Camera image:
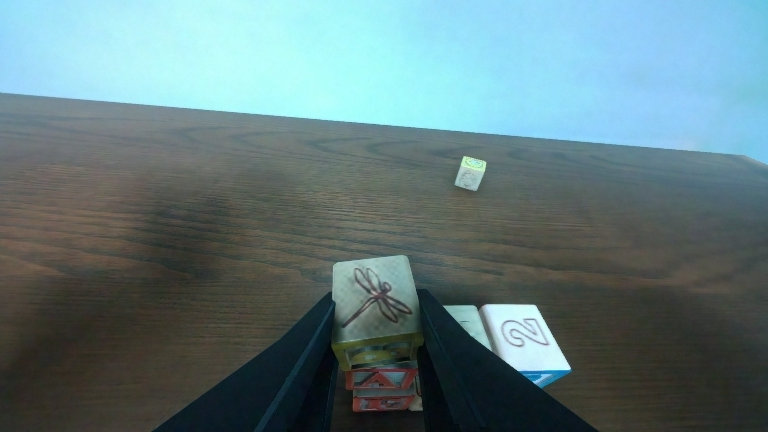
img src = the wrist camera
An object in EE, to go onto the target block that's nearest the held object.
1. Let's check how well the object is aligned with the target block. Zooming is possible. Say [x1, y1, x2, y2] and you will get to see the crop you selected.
[280, 260, 440, 420]
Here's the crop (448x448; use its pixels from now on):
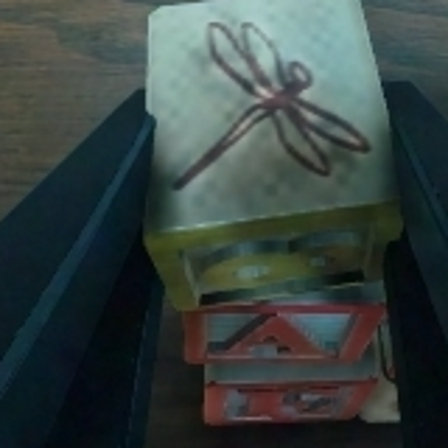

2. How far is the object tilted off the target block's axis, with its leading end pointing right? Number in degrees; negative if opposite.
6

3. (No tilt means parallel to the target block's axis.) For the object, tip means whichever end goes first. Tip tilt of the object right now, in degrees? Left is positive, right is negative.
-6°

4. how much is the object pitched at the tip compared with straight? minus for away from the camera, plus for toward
-4°

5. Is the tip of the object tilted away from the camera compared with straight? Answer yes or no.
yes

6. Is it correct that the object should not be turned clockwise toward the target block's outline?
No

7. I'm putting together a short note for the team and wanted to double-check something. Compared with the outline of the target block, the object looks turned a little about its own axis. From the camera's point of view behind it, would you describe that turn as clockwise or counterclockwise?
Counterclockwise

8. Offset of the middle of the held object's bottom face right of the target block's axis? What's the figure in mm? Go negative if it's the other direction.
-2.3

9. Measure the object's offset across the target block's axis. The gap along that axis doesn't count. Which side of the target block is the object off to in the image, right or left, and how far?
Left, 2.3 mm

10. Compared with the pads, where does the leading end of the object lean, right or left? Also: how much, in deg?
Right, 1°

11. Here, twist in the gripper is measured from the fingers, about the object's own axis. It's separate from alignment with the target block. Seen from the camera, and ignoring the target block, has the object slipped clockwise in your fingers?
No

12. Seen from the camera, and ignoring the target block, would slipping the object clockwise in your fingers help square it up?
Yes

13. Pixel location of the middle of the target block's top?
[285, 197]

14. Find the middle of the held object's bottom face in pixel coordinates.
[272, 188]

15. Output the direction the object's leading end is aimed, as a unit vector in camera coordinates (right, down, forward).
[0.01, 0.72, 0.69]

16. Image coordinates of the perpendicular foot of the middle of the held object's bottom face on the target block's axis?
[287, 188]

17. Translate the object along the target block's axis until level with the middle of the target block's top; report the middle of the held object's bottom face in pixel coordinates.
[270, 197]
